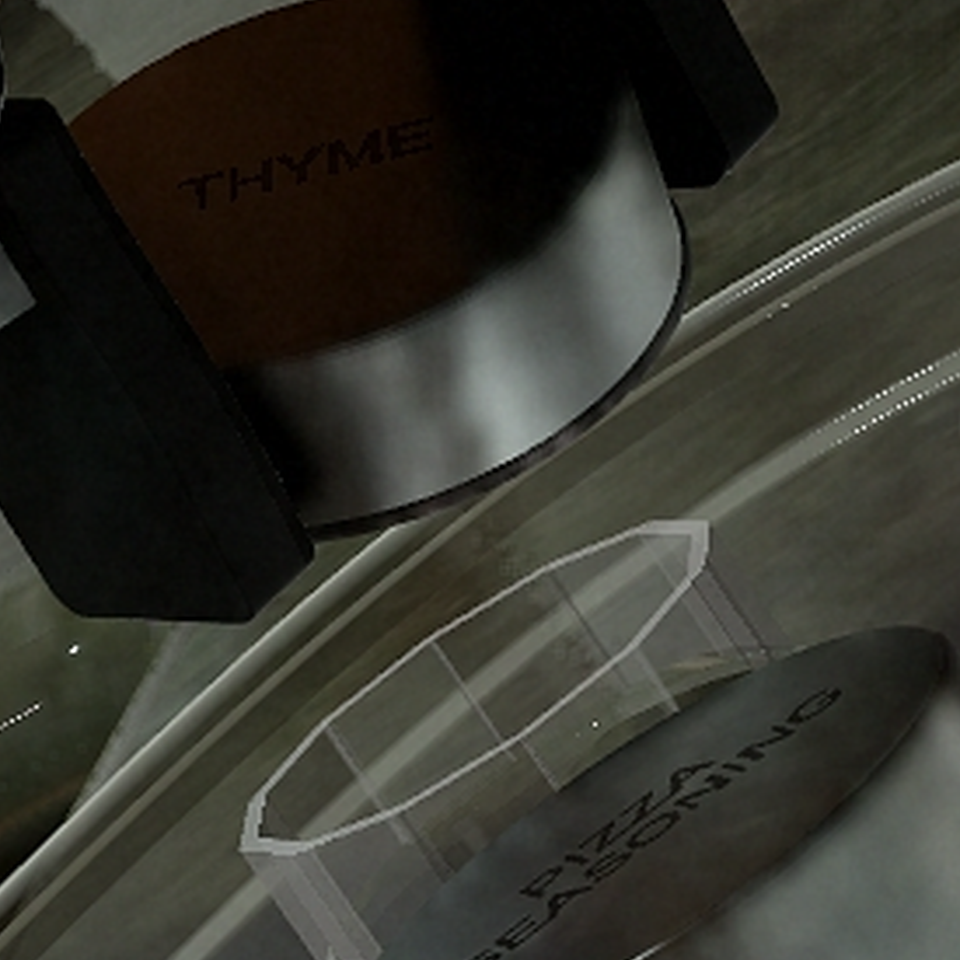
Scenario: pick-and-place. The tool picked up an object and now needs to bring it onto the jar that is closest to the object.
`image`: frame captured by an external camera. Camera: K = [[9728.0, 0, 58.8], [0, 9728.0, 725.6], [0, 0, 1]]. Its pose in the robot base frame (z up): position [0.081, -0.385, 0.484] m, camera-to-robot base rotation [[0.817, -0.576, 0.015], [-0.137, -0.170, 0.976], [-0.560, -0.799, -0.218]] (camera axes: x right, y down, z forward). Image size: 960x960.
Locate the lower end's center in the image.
(368, 342)
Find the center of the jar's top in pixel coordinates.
(474, 685)
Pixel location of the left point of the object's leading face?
(59, 480)
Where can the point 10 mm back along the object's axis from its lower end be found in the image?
(325, 220)
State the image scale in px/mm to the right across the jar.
15.1
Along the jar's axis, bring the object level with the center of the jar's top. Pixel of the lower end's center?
(555, 616)
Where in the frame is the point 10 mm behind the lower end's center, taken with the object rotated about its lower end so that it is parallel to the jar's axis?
(283, 219)
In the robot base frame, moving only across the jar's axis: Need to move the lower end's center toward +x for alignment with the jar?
No
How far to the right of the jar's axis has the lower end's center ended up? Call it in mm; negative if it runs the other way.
7
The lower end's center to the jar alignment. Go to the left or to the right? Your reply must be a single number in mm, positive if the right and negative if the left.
-7
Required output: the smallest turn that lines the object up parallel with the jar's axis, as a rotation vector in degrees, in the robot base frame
[-22, -12, 0]
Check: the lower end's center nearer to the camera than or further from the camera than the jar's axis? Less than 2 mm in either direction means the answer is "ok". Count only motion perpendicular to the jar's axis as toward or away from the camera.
Further
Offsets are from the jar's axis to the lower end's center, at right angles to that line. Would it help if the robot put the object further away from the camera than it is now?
No
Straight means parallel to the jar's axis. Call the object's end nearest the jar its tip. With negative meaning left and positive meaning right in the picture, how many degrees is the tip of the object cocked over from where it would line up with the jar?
-13°
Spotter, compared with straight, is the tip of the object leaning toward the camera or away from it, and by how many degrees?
Away from the camera, 22°
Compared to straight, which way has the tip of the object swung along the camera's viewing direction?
Away from the camera
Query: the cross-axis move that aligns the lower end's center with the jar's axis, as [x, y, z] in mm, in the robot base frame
[-7.2, -2.6, 0.0]
